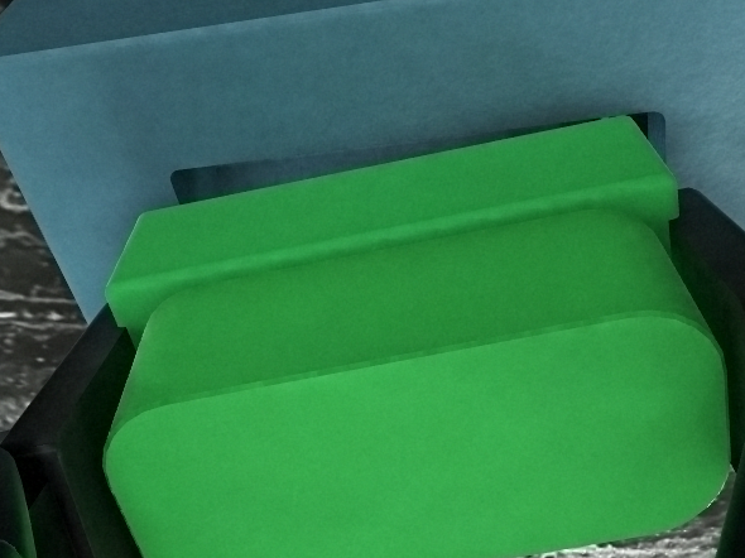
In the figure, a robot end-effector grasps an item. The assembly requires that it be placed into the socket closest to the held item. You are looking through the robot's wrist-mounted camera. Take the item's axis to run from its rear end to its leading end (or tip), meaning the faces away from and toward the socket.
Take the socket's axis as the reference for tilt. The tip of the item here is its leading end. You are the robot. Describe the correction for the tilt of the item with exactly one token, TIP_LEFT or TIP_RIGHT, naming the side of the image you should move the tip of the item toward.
TIP_RIGHT

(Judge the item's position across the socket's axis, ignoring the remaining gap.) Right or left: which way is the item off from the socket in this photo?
It's off to the left.

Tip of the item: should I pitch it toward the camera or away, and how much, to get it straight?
Toward, 9°

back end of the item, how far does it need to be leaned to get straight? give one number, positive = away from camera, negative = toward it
+9°

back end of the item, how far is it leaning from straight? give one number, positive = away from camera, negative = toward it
-9°

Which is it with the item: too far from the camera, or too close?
Too close to the camera, 4.3 mm.

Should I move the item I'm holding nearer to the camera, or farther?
I should move it farther.

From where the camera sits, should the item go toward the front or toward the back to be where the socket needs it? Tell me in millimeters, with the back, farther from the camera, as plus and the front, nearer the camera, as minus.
+4.3 mm
